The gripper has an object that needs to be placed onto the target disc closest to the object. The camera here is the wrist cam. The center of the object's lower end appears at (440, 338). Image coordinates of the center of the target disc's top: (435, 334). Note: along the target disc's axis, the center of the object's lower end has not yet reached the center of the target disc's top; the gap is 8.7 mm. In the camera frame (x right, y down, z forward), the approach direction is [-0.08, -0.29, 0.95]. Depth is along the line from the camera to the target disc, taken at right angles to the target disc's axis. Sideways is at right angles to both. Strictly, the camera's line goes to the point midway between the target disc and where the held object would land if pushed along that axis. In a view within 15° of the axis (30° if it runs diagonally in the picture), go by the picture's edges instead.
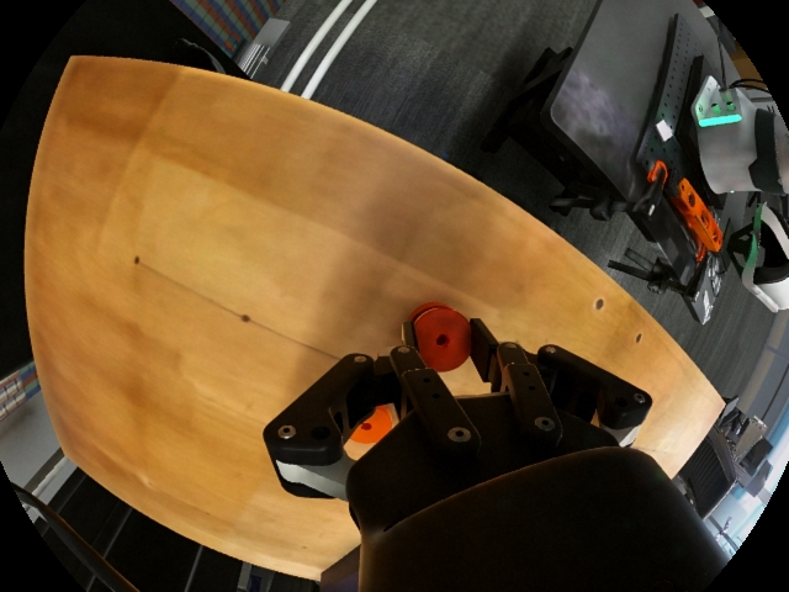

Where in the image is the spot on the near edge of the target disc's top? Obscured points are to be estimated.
(423, 309)
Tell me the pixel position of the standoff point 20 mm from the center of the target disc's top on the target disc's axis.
(443, 348)
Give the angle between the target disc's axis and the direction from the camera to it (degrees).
28°
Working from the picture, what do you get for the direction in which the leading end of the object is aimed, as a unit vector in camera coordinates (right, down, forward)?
[-0.02, 0.03, 1.00]
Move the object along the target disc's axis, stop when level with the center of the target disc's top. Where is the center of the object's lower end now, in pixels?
(437, 333)
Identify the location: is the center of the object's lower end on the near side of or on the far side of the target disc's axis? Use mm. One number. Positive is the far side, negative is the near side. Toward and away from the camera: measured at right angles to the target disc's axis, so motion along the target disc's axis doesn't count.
0
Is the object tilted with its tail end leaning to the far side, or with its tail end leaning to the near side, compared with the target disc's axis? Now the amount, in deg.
Near side, 19°
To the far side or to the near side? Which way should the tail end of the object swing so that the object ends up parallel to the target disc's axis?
Far side
